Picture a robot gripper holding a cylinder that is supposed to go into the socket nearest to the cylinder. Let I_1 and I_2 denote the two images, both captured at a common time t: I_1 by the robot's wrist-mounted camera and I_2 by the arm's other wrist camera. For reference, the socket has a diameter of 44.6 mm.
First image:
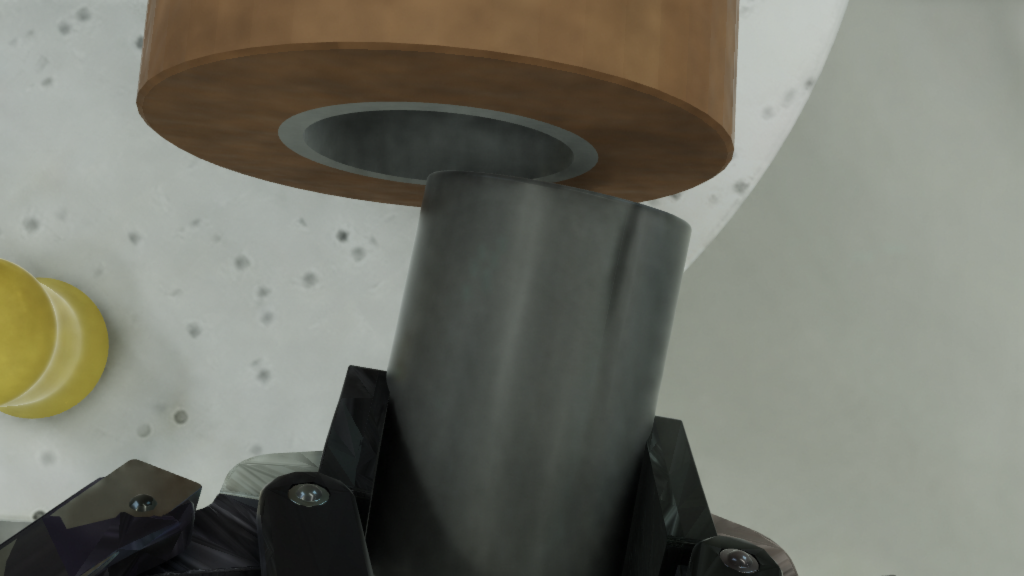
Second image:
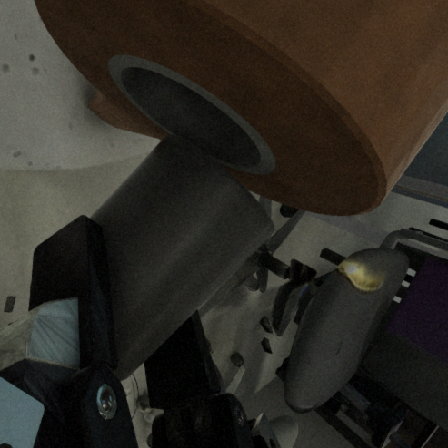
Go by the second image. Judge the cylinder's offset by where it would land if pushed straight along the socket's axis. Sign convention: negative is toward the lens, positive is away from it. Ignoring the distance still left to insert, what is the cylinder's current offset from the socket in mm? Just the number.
10.9
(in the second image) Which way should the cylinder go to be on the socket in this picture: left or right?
left
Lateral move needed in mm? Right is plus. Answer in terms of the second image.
-17.3 mm
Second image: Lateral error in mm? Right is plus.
17.3 mm
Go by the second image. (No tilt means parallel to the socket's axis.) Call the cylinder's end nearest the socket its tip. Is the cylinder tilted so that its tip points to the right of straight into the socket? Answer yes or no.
yes
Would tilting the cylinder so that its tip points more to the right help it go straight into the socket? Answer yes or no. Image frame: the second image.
no
